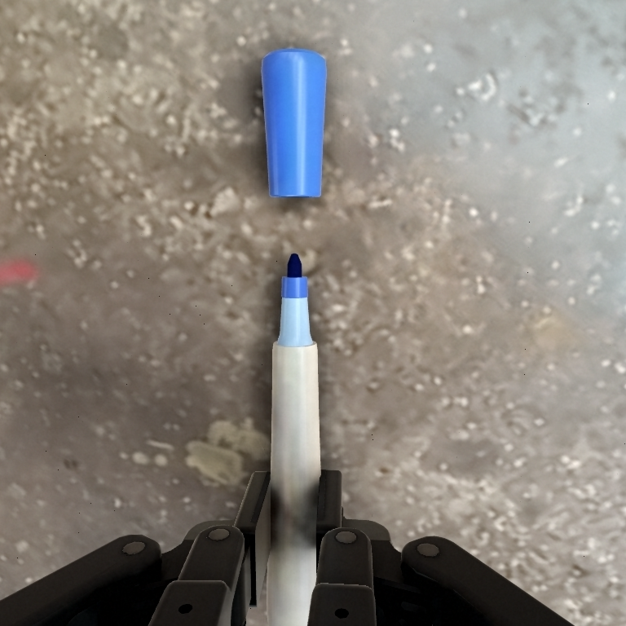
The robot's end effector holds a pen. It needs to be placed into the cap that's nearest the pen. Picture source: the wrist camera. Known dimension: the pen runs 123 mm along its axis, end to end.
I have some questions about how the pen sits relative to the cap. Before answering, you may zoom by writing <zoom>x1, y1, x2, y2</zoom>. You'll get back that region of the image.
<zoom>200, 160, 390, 350</zoom>
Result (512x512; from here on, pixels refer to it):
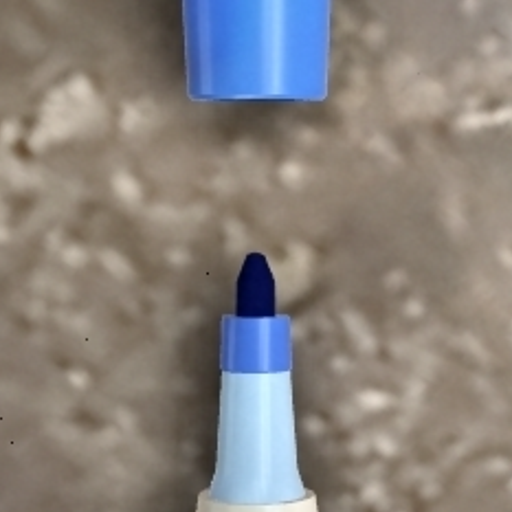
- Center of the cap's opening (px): [257, 100]
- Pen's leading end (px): [255, 251]
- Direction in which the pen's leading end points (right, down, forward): [0.00, -0.99, -0.13]
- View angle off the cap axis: 89°
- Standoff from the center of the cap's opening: 16.3 mm
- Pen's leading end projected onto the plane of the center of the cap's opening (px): [253, 100]
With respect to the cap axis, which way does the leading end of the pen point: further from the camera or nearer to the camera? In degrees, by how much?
5° further
